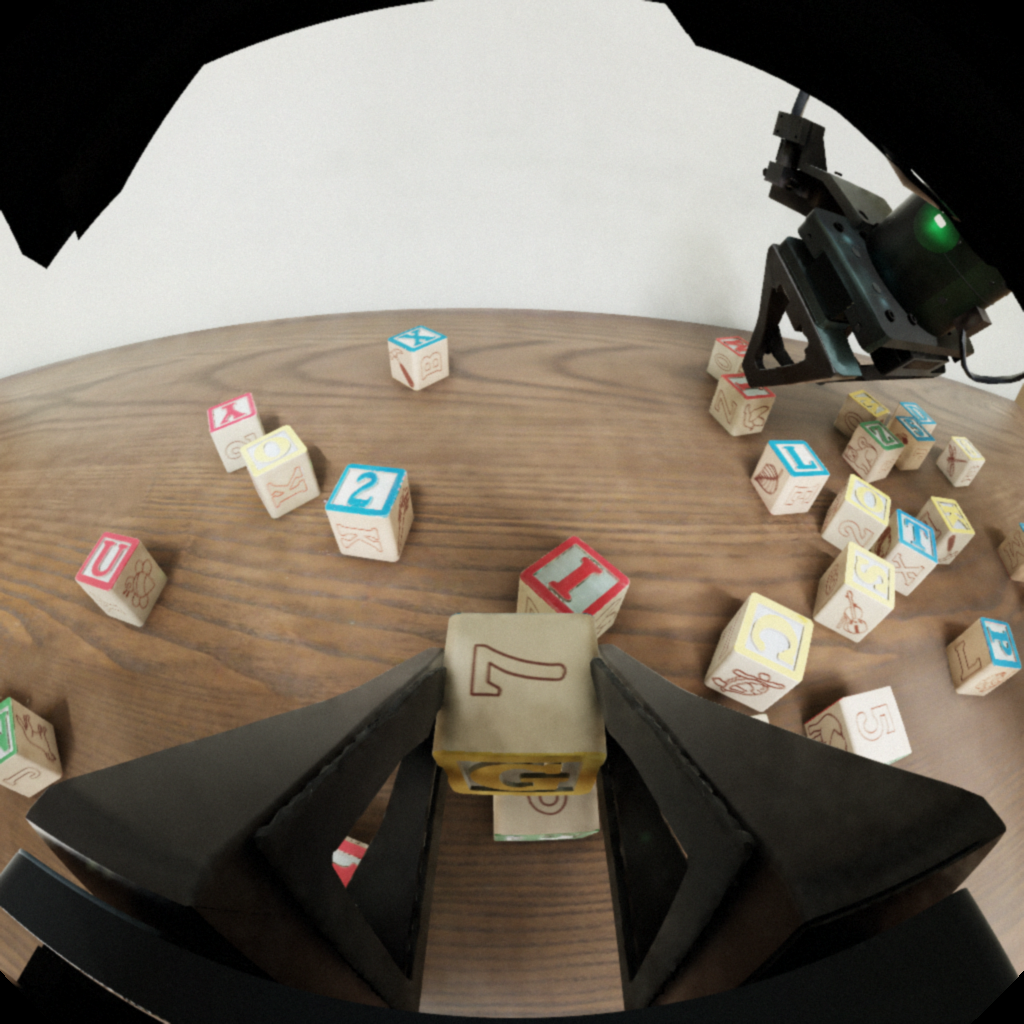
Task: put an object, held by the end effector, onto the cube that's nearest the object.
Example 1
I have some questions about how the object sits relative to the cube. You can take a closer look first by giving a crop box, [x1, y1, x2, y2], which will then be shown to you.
[400, 620, 690, 910]
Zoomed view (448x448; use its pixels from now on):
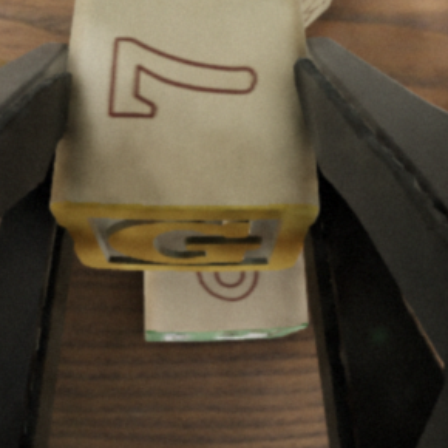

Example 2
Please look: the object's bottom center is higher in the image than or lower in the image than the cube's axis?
higher

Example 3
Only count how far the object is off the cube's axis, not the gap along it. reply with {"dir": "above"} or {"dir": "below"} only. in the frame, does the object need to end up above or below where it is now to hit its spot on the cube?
{"dir": "below"}

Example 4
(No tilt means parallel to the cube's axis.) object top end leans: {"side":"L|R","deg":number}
{"side":"L","deg":4}

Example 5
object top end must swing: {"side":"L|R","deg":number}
{"side":"R","deg":4}

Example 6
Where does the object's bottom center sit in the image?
[190, 178]

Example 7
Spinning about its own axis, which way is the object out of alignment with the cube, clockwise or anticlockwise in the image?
It's out clockwise.

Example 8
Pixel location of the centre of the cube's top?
[226, 254]

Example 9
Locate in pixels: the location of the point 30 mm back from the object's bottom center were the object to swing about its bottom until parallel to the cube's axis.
[205, 108]

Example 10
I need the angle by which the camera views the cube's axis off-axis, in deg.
12°

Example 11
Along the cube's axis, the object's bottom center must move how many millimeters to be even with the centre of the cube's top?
Can't tell exactly when looking along the axis: roughly 20 to 35 mm. A side view would settle it.

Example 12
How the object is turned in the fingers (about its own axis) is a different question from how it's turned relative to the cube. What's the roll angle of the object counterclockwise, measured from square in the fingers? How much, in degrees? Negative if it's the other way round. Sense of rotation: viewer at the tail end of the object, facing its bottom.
-1

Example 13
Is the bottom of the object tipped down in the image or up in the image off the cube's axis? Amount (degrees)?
down, 5°

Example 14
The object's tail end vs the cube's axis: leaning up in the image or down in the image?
up

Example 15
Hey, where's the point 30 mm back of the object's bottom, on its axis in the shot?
[186, 90]
